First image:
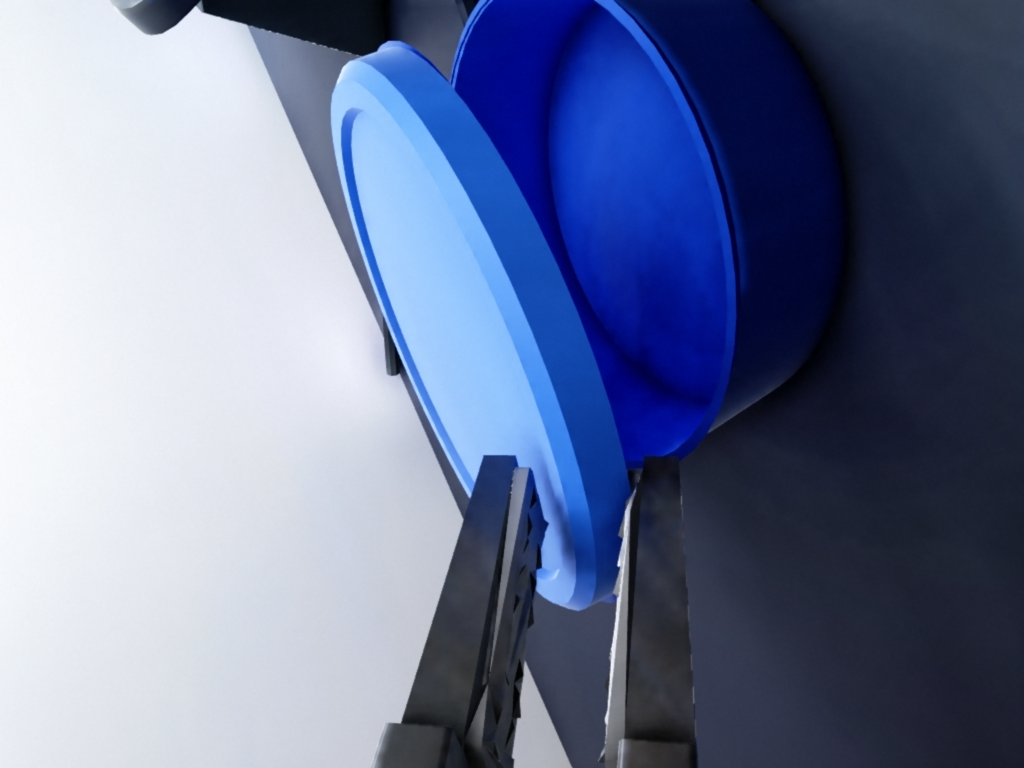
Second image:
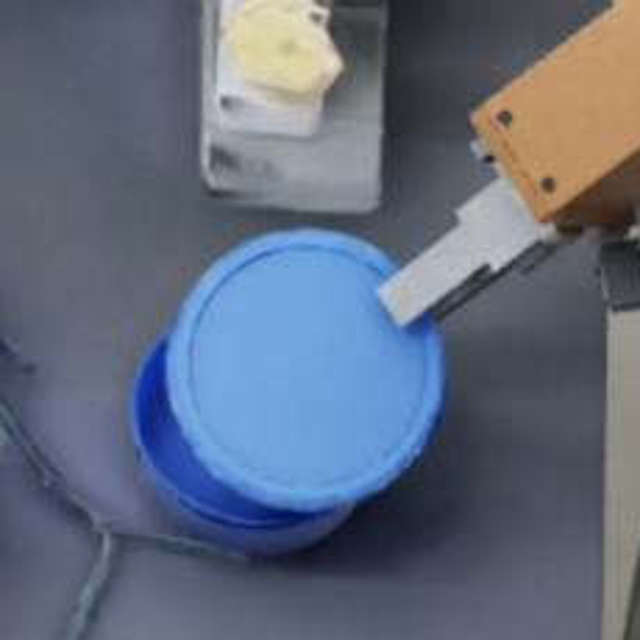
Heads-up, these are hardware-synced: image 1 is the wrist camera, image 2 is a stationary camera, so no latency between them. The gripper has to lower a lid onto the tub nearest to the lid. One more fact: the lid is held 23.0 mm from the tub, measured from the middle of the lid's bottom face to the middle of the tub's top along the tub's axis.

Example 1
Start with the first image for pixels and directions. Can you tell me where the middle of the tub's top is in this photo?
(564, 231)

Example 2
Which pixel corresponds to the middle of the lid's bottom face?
(488, 333)

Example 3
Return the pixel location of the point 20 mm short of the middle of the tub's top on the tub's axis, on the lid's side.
(467, 260)

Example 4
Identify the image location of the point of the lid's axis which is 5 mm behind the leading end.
(461, 344)

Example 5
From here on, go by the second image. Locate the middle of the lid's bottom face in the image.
(305, 372)

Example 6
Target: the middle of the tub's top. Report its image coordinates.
(259, 409)

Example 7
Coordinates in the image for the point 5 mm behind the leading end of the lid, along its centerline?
(306, 367)

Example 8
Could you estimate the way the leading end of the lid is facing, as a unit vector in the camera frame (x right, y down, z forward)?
[-0.12, 0.32, 0.94]

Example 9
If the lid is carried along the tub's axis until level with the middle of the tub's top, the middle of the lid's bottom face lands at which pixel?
(299, 407)

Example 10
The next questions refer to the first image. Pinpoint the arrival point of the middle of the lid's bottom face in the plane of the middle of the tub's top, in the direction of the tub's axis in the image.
(601, 294)

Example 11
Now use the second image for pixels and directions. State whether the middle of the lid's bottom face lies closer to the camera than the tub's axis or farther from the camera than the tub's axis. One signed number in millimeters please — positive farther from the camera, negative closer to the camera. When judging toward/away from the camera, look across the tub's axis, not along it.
3

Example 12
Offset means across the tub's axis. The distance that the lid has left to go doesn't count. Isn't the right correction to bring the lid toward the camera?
Yes

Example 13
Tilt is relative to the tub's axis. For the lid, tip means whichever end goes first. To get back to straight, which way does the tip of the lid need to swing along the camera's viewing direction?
Toward the camera

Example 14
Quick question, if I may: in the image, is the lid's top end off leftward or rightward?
It is off 1.7° rightward.

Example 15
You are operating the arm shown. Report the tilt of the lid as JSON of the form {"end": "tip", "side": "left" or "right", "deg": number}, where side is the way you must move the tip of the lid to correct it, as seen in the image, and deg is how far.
{"end": "tip", "side": "right", "deg": 1.7}

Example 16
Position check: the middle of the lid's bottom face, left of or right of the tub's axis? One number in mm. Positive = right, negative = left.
14
